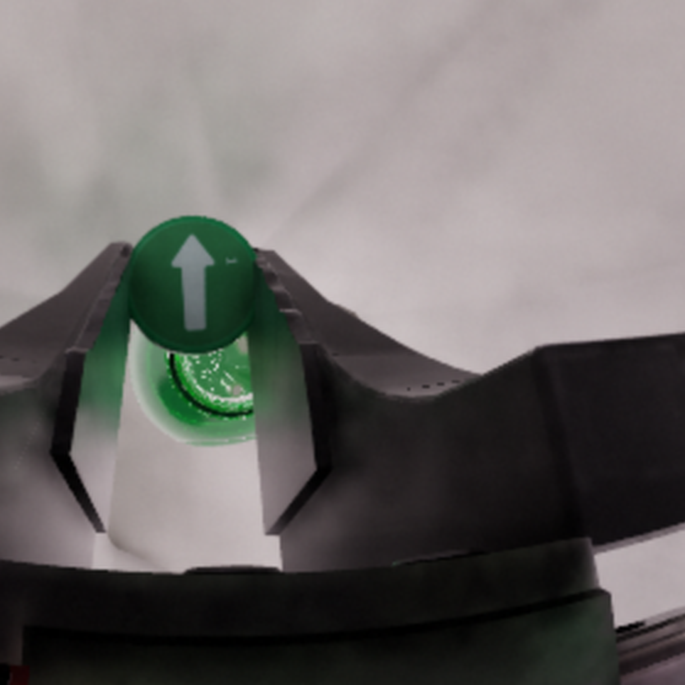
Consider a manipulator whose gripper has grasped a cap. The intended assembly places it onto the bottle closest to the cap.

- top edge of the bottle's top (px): (234, 299)
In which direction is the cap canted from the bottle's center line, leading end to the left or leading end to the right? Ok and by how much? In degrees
1° left
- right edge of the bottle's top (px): (290, 352)
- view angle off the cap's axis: 7°
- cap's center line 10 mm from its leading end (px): (193, 284)
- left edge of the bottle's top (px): (179, 354)
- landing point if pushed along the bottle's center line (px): (192, 290)
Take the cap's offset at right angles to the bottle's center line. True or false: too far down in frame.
False
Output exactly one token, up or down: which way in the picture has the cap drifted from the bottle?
up
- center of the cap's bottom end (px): (192, 290)
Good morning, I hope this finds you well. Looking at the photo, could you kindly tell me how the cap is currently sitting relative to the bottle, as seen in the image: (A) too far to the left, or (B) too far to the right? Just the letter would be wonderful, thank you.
A
